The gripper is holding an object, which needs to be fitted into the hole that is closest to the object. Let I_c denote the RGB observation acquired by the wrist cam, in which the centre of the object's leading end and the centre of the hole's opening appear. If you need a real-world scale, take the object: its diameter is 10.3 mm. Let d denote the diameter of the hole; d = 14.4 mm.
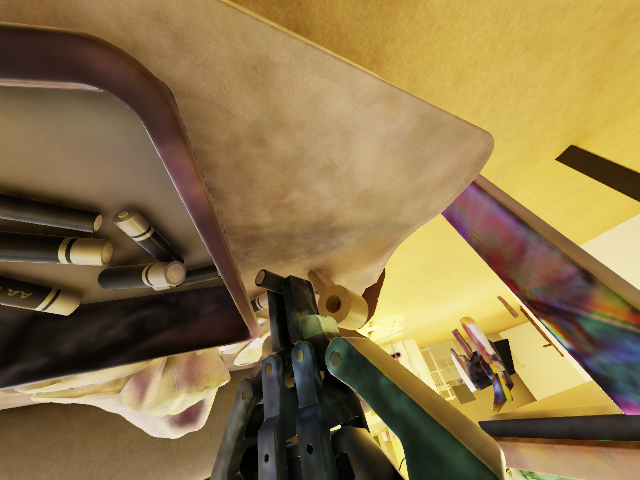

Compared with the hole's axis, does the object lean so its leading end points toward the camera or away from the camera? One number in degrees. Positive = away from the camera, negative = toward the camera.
-3
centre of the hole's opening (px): (333, 303)
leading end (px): (311, 295)
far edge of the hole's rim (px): (326, 301)
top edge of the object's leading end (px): (313, 288)
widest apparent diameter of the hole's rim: 19 px
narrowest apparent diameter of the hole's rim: 15 px
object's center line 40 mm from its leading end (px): (266, 279)
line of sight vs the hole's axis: 35°
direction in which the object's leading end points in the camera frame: [0.63, 0.42, 0.66]
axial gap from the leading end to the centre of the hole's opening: 28 mm
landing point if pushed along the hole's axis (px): (332, 304)
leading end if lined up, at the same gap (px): (311, 295)
